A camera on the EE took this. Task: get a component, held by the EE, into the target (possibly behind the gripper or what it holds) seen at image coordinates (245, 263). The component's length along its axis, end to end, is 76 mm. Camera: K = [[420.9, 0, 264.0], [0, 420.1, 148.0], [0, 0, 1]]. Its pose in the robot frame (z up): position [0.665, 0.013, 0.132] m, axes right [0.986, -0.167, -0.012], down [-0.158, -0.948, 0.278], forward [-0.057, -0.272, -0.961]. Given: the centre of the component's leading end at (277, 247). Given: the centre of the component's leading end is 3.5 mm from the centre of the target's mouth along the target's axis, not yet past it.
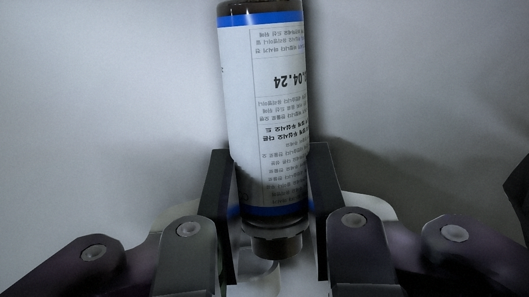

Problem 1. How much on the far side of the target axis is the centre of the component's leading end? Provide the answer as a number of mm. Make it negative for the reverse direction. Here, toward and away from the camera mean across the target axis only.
+1

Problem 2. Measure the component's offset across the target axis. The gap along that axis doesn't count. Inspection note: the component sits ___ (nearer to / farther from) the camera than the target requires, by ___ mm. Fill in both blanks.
Farther from, 1 mm

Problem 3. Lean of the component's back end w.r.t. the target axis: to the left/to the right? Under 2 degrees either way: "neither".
neither

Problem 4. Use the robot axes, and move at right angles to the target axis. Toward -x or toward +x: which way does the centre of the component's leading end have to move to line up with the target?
-x

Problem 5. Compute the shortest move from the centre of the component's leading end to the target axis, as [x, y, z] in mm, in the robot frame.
[-10.5, 0.7, 2.0]

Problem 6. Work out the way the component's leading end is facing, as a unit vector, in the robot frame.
[-0.09, -1.00, 0.00]

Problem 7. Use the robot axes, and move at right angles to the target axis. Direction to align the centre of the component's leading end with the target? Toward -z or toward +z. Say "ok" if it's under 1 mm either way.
+z

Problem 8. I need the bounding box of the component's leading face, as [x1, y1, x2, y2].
[251, 235, 302, 261]

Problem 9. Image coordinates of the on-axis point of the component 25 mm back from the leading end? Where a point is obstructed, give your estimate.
(271, 175)

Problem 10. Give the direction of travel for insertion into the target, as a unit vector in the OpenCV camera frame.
[0.10, 0.96, 0.27]

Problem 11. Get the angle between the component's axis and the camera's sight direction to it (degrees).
60 degrees

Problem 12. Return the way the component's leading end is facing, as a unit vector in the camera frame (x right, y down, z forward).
[0.08, 0.96, 0.28]

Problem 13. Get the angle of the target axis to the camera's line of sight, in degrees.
59 degrees

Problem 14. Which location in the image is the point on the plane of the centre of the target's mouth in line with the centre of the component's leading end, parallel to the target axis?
(278, 257)
